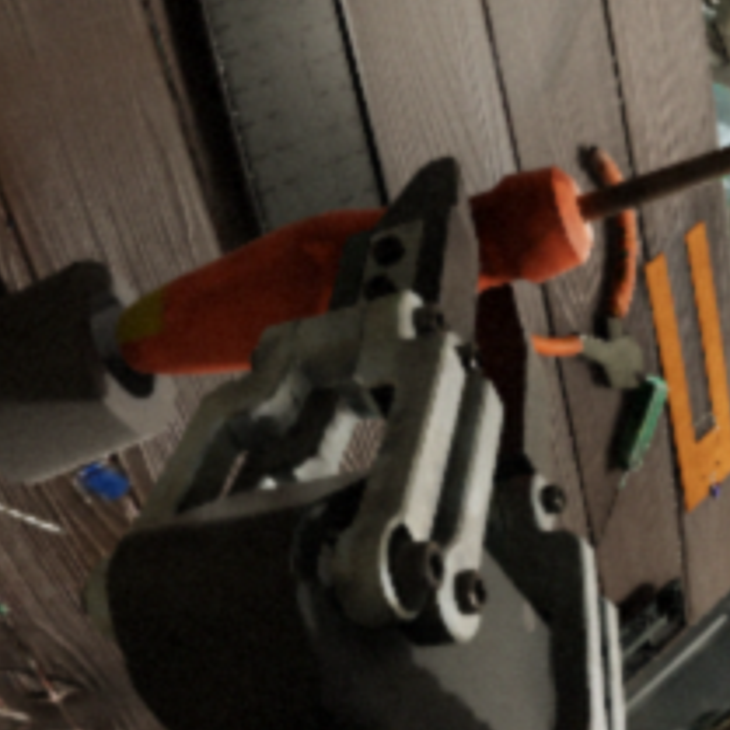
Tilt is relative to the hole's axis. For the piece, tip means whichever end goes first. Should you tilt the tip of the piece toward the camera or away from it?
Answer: toward
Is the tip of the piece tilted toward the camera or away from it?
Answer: away
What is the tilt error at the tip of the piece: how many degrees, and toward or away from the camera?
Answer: 12° away from the camera
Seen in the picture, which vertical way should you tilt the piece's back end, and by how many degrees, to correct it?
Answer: Up, 7°
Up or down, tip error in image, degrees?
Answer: Up 7°
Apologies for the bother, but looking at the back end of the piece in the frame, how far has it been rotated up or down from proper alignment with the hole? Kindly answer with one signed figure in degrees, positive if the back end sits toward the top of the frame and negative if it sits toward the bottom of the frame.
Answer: -7°
